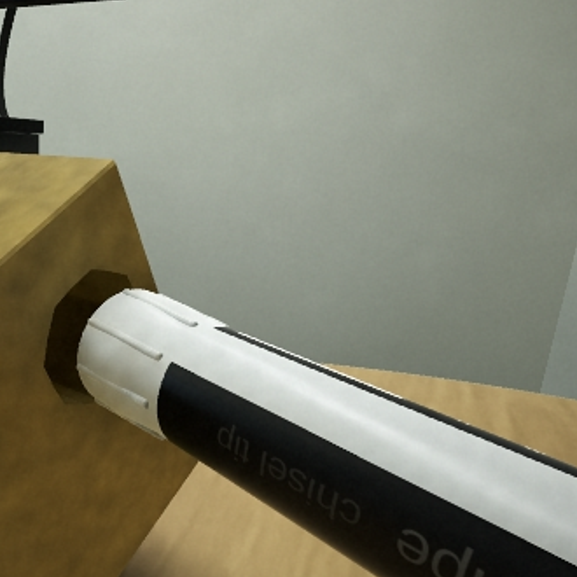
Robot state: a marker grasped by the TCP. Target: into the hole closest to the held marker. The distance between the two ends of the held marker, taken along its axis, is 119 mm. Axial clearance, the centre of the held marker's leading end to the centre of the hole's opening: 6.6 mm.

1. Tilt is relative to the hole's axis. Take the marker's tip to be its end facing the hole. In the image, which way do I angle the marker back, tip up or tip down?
Tip down

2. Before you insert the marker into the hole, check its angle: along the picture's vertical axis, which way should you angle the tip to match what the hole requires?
Down

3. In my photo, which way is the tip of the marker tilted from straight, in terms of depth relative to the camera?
Away from the camera

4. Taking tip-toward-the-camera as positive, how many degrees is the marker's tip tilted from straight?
-10.2 degrees

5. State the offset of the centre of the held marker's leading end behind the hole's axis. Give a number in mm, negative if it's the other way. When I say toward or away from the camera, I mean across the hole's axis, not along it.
-0.5

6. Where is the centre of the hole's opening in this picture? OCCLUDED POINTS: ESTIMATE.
(96, 338)

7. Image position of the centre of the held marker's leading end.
(125, 346)

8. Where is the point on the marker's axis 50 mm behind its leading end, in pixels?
(443, 512)

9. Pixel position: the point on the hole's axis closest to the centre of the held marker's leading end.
(127, 348)

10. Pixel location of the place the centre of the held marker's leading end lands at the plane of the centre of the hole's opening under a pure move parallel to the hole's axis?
(95, 336)

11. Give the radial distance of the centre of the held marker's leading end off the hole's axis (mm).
0.5 mm
